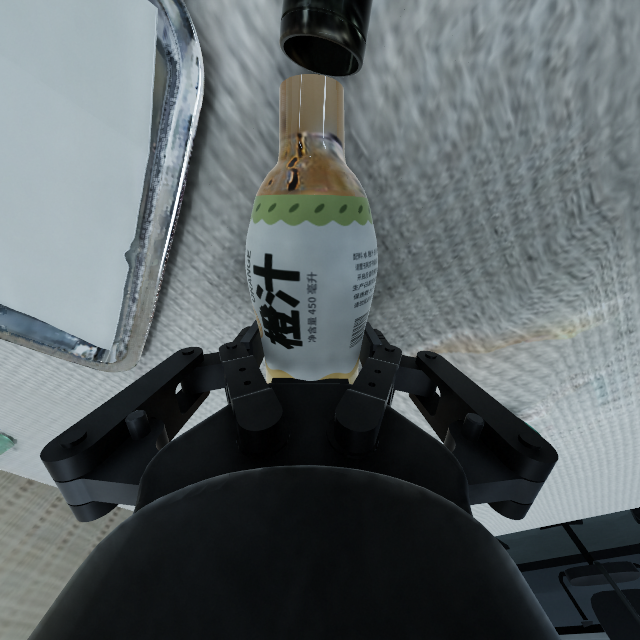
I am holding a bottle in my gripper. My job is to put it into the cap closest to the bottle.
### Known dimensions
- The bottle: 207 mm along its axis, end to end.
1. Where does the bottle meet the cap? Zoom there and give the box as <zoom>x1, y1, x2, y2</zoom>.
<zoom>130, 0, 460, 330</zoom>
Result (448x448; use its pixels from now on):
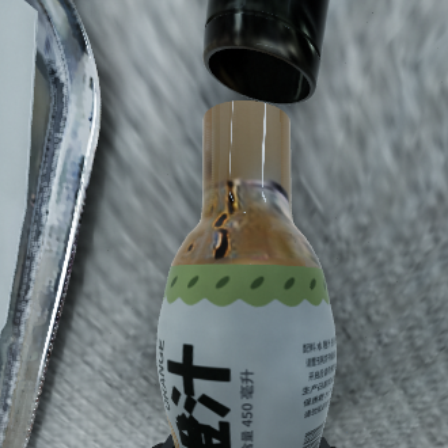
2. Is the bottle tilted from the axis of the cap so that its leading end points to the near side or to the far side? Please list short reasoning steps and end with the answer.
If it were straight, the bottle would be seen about 77° from end-on
It's seen about 71° from end-on
Its tail end leans 77 - 71 = 6° to the near side, so its leading end points to the far side
So: Far side
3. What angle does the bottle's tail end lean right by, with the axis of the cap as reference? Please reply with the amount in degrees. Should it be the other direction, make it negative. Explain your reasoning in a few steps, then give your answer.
Leading end at (246, 124)
50 mm back along its center line: (247, 305)
If it were straight, that would be at (227, 301)
The difference has a component of 20.0 px right
At about 2.65 px/mm, that's 20.0 / 2.65 = 7.5 mm
Its tail end leans asin(7.5 / 50) = 9° that way, so its leading end points left
So: 9
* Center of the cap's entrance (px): (260, 79)
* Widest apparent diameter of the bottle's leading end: 88 px
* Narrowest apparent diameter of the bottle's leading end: 42 px
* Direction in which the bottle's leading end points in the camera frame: [0.01, -0.90, -0.44]
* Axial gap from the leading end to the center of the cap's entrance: 8.9 mm
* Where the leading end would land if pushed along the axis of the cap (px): (251, 81)
